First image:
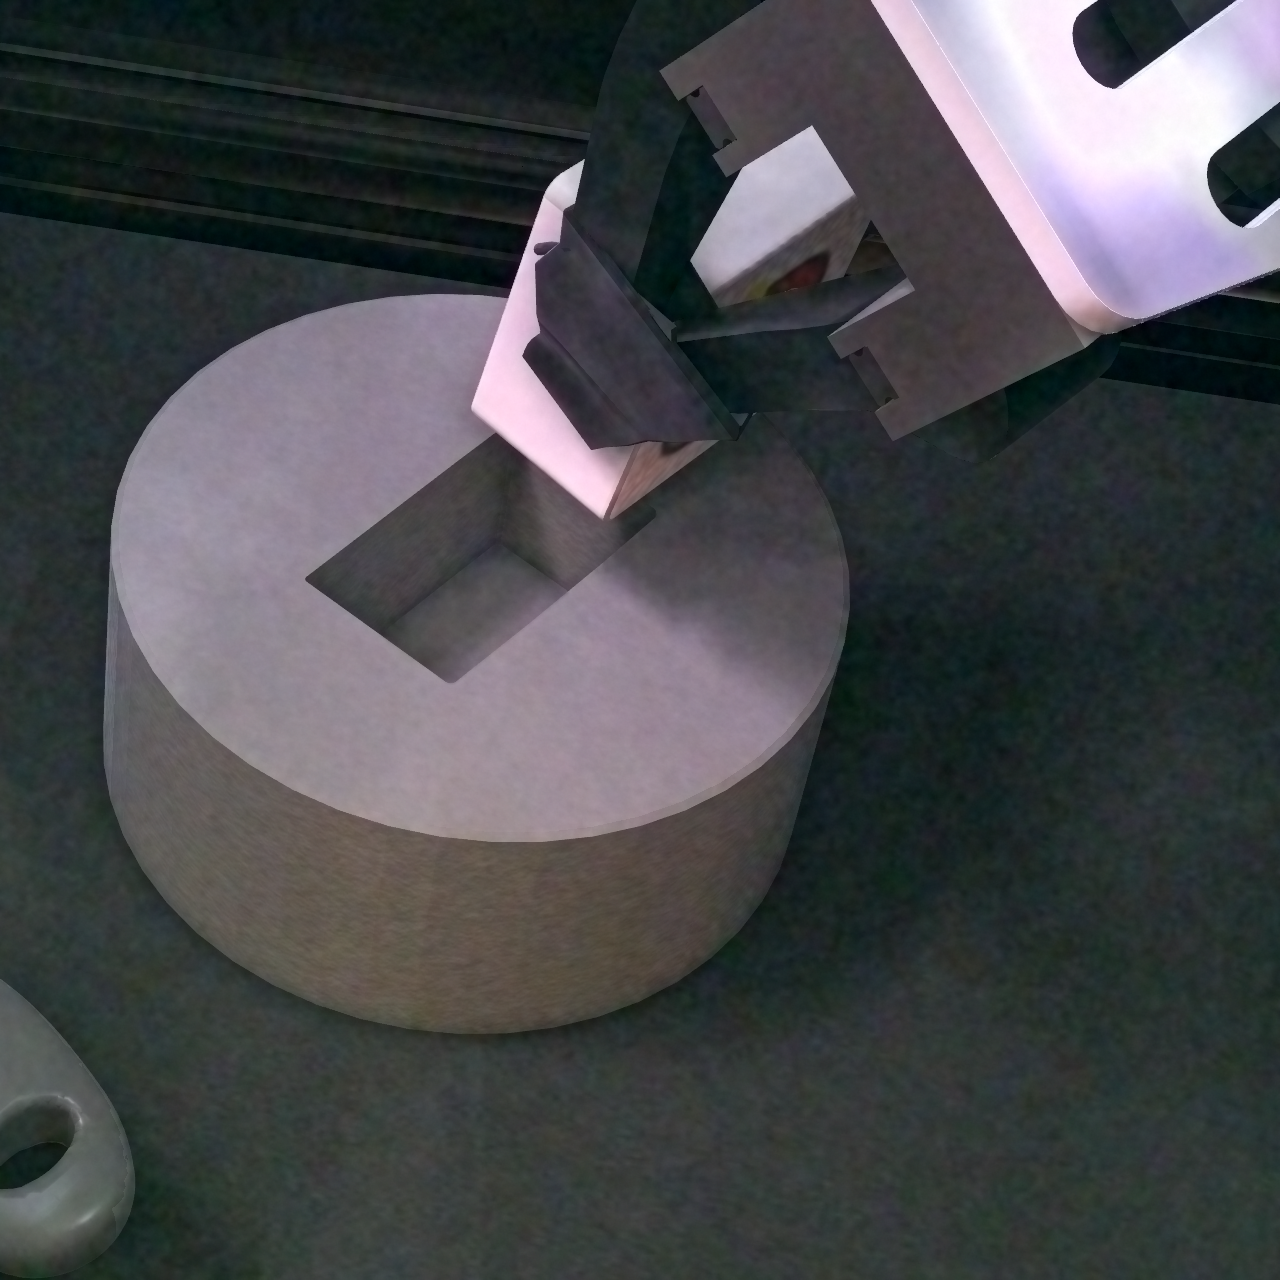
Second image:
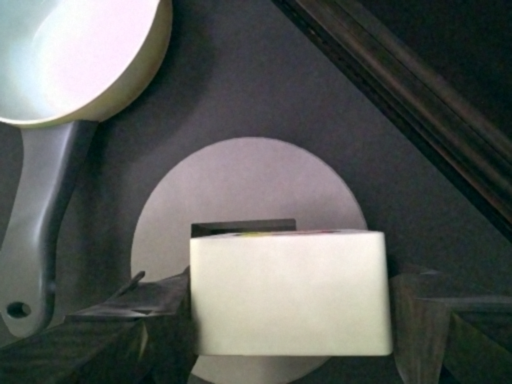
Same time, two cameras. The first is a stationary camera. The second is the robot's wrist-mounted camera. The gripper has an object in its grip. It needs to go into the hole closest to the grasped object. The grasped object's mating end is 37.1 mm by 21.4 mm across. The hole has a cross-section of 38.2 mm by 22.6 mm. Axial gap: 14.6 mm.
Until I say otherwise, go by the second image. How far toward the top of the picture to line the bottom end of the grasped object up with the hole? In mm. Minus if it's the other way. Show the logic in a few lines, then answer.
Leading end at (291, 266), hole at (242, 253)
Gap along the axis ≈ 14.6 mm
Pushed straight in, it lands at (295, 266)
Its miss has a component of 13.3 px toward the bottom of the picture
Scale that way ≈ 2.98 px/mm
Offset = 13.3 / 2.98 = 4.5 mm
Answer: 4.5

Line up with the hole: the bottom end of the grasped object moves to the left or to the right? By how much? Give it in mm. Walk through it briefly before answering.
Leading end at (291, 266), hole at (242, 253)
Gap along the axis ≈ 14.6 mm
Pushed straight in, it lands at (295, 266)
Its miss has a component of 52.7 px to the right
Scale that way ≈ 2.89 px/mm
Offset = 52.7 / 2.89 = 18.2 mm
Answer: left, 18.2 mm

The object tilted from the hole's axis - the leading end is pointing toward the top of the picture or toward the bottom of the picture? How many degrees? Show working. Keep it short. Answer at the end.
Leading end at (291, 266)
30 mm back along its center line: (289, 287)
If it were straight, that would be at (277, 268)
The difference has a component of 19.1 px toward the bottom of the picture
At about 5.06 px/mm, that's 19.1 / 5.06 = 3.8 mm
Its rear end leans asin(3.8 / 30) = 7° that way, so its leading end points toward the top of the picture
Answer: up, 7°

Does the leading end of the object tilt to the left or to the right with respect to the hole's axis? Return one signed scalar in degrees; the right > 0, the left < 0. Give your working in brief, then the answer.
Leading end at (291, 266)
30 mm back along its center line: (289, 287)
If it were straight, that would be at (277, 268)
The difference has a component of 11.8 px to the right
At about 4.88 px/mm, that's 11.8 / 4.88 = 2.4 mm
Its rear end leans asin(2.4 / 30) = 5° that way, so its leading end points to the left
Answer: -5
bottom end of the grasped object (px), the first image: (632, 403)
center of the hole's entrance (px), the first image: (485, 546)
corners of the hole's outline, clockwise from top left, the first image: (303, 579), (517, 415), (662, 514), (452, 686)
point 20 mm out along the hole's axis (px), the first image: (504, 425)
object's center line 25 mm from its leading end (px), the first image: (696, 251)
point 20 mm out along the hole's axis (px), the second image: (226, 251)
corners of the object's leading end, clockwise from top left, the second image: (228, 233), (352, 228), (357, 302), (230, 303)
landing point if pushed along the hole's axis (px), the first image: (615, 490)

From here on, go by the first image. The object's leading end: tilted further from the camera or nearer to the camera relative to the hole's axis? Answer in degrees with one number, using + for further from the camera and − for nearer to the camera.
0
